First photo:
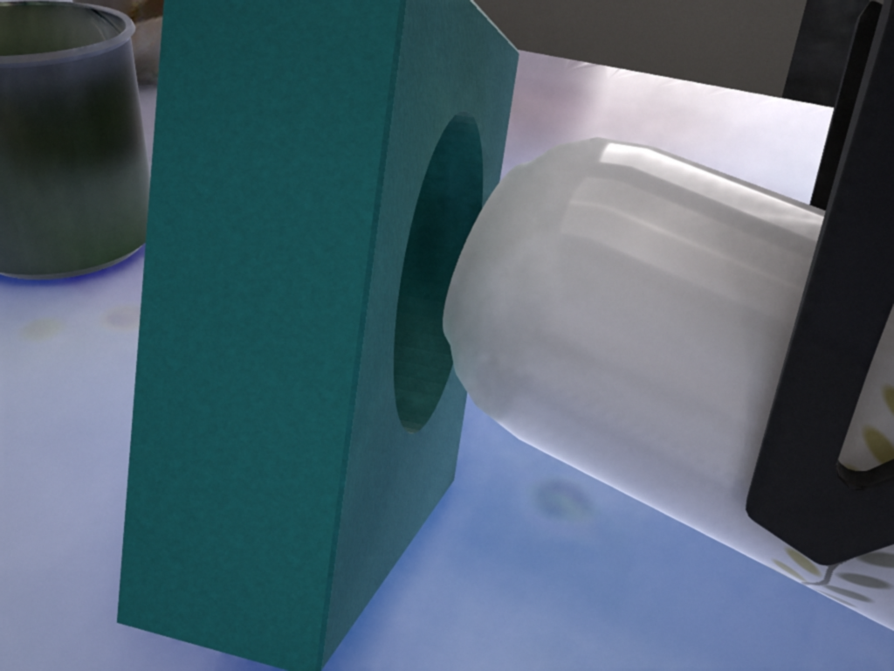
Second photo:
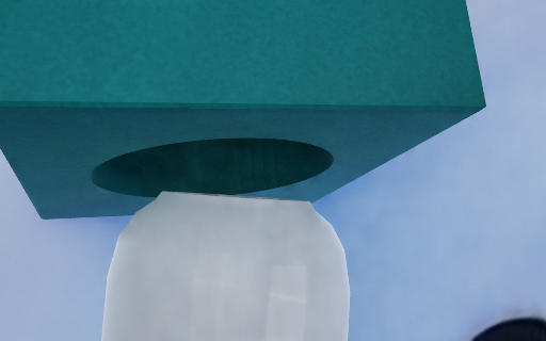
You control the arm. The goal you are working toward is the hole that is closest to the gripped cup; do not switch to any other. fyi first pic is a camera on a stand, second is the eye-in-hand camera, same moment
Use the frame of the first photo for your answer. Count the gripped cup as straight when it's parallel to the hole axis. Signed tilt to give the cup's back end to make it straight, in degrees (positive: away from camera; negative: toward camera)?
+4.4°
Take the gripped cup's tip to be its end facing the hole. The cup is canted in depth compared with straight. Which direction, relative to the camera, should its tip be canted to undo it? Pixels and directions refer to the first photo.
Toward the camera
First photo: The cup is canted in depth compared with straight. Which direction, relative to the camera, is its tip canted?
Away from the camera
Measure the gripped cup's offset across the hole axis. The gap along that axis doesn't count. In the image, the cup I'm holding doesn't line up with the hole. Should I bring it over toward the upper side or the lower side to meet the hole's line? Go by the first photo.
lower
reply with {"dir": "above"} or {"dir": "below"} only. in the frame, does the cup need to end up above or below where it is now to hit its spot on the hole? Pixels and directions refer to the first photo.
{"dir": "below"}
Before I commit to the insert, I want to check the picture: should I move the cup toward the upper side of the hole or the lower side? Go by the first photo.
Move it toward the lower side in the picture.
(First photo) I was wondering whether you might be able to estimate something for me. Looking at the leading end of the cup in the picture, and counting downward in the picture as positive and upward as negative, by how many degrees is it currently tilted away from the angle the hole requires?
-14.0°
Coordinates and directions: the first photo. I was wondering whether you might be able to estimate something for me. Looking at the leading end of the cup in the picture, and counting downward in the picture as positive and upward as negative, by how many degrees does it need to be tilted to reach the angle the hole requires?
+14.0°
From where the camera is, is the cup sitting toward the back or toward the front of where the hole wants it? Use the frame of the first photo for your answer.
back
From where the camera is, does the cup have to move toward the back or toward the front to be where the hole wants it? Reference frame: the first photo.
front
